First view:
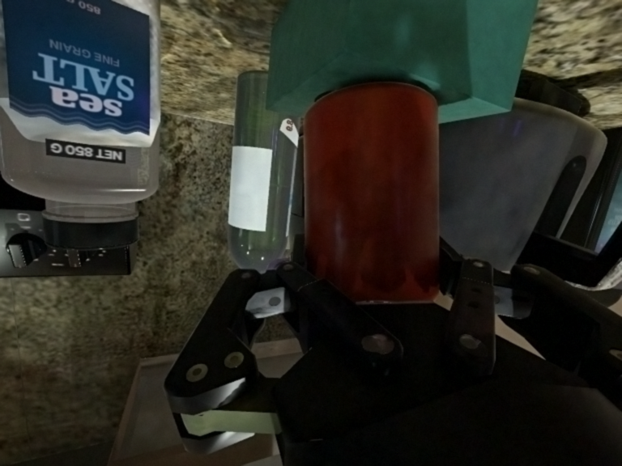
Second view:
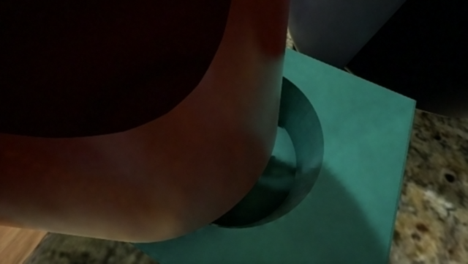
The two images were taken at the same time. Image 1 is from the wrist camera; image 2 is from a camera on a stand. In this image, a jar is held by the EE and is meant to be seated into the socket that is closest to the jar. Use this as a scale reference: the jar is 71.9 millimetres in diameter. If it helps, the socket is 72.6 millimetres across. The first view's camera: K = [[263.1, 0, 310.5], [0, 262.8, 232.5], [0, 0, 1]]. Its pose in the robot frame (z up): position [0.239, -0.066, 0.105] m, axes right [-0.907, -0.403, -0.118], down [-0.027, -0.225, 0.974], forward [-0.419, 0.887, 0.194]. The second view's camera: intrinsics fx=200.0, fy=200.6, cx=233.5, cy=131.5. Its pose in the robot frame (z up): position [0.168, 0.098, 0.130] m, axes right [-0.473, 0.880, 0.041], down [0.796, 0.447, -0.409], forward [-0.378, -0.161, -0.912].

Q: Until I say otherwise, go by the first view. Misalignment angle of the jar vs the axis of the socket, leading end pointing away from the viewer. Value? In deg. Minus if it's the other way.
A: 9

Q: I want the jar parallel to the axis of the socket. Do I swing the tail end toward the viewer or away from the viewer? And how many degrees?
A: Away, 9 degrees

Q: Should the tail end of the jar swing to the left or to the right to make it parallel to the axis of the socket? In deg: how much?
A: Left, 9 degrees

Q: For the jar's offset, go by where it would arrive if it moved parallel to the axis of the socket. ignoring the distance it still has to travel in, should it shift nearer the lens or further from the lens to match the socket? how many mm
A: further from the lens, 22.8 mm
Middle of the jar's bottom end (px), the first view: [367, 113]
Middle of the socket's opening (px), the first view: [370, 108]
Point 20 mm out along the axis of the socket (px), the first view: [365, 140]
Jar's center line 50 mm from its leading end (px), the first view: [368, 202]
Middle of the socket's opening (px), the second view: [235, 130]
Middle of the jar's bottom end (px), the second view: [173, 128]
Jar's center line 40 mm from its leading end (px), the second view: [94, 12]
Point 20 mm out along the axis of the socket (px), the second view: [238, 104]
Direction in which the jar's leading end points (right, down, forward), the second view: [0.13, 0.53, 0.84]
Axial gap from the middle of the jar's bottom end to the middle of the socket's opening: 9.1 mm
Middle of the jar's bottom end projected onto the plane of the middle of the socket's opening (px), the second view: [179, 138]
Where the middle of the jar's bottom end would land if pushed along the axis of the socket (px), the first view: [369, 96]
